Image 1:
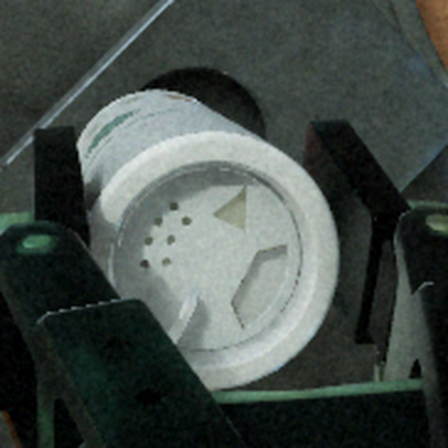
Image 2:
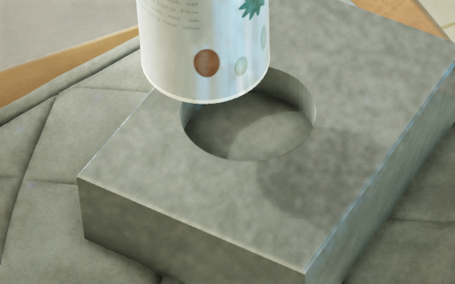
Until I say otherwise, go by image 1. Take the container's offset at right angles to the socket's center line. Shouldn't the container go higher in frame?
Yes
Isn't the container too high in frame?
No
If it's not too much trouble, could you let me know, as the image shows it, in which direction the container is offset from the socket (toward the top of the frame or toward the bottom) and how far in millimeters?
Toward the bottom of the frame, 2.1 mm
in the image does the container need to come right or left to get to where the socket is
right
